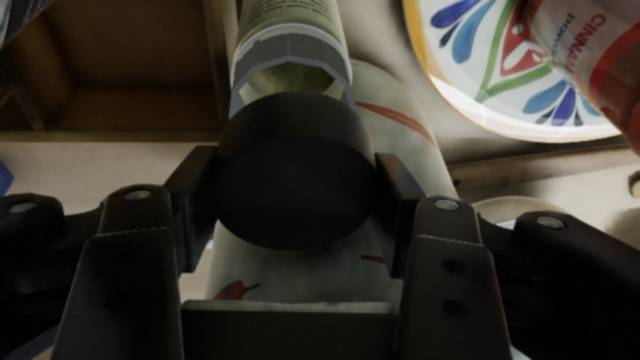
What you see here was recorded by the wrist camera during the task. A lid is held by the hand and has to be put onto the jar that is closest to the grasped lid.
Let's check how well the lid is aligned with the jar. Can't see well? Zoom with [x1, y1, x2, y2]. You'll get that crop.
[160, 0, 450, 290]
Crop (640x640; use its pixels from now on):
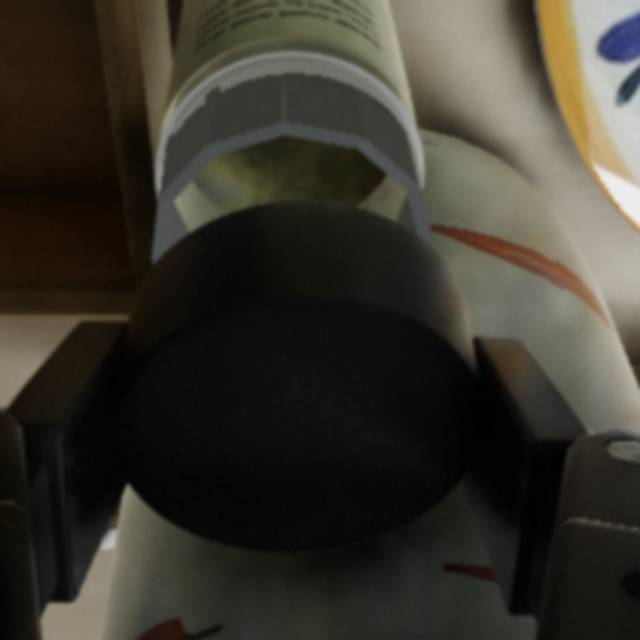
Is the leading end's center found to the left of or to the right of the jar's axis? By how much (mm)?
0 mm
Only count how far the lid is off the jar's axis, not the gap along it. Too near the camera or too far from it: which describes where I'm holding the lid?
Too far from it.
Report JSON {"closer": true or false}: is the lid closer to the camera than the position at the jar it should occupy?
{"closer": false}
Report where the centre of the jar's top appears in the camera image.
[294, 254]
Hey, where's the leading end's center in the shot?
[298, 346]
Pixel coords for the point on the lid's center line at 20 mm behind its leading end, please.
[301, 447]
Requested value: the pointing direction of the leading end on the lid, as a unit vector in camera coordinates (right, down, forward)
[-0.06, -0.70, 0.71]
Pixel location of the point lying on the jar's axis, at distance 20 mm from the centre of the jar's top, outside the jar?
[297, 337]
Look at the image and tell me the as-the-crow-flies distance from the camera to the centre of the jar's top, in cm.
14.0 cm
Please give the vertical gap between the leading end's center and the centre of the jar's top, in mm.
17 mm
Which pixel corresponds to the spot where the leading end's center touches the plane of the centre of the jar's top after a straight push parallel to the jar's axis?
[296, 276]
